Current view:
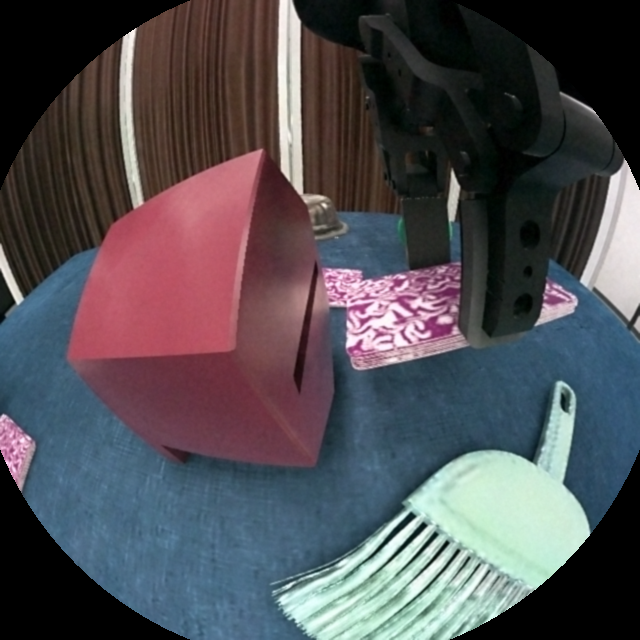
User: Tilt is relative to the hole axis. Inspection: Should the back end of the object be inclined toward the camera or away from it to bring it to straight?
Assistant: The back end should be inclined 2° away from the camera.
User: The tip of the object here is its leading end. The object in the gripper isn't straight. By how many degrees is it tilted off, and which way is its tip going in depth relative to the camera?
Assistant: 2°, tip away from the camera
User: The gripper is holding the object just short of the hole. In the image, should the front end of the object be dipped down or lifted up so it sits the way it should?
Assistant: up
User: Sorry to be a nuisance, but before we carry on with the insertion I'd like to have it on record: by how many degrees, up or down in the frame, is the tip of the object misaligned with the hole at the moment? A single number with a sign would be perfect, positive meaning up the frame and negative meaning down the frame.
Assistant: -5°
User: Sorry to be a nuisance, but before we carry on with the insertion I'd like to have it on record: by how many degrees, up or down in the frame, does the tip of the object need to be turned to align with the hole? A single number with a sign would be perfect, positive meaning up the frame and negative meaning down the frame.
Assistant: +5°
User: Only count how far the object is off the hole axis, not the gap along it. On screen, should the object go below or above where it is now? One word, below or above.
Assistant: above
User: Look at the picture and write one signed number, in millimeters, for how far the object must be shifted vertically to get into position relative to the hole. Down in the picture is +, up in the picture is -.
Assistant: -4.8 mm
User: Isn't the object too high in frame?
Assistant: No
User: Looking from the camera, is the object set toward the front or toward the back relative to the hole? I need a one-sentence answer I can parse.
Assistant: It is set toward the back.
